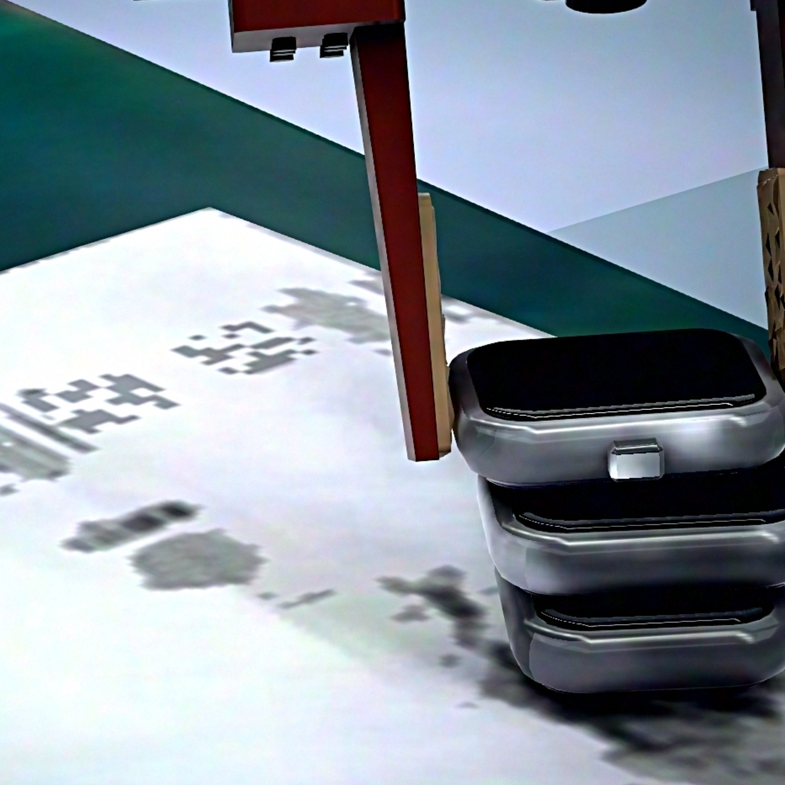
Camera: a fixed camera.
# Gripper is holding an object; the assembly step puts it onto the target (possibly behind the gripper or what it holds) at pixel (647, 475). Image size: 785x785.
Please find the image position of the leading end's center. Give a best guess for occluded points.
[616, 454]

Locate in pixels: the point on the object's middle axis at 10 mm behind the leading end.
[614, 393]

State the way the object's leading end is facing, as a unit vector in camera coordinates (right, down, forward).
[0.05, 0.94, 0.33]

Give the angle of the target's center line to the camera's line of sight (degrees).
67 degrees

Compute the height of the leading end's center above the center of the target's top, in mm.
2 mm

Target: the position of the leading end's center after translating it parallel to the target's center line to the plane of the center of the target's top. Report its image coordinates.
[615, 464]

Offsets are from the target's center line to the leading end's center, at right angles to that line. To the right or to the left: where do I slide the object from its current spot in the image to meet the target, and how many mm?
To the right, 5 mm

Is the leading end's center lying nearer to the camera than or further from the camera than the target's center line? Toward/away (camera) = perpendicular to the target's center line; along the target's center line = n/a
Further

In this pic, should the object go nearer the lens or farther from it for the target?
Nearer

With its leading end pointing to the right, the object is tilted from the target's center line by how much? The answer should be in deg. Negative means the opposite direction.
1

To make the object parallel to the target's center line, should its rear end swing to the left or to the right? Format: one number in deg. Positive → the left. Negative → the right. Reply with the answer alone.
-1

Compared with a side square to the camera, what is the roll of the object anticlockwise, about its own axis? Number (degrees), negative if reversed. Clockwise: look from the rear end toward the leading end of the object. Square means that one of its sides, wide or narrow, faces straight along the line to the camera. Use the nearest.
7

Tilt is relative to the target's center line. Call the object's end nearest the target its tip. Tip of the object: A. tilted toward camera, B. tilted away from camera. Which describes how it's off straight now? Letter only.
A

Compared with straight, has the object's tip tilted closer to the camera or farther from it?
Closer to the camera.

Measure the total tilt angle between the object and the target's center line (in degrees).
3 degrees
